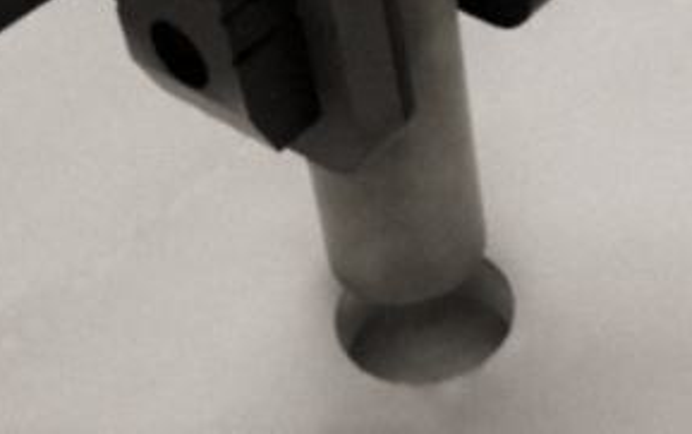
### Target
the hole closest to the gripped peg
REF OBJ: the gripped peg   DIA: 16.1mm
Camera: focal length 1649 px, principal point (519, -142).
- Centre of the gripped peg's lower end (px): (407, 245)
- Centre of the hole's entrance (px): (424, 310)
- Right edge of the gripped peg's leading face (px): (486, 231)
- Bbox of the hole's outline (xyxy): [336, 243, 513, 383]
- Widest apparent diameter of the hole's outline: 179 px
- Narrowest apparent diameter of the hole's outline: 137 px
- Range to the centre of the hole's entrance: 16.5 cm
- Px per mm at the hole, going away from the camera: 8.0
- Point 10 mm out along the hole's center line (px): (414, 236)
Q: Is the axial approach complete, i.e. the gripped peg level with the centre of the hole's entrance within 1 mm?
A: Yes
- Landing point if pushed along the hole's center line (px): (408, 249)
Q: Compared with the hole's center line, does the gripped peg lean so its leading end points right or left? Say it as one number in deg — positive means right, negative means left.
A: 1.1
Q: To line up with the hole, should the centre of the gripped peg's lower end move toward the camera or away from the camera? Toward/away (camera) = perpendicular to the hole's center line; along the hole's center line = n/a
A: Toward
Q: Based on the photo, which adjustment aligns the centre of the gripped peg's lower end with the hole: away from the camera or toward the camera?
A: Toward
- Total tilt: 1.1°
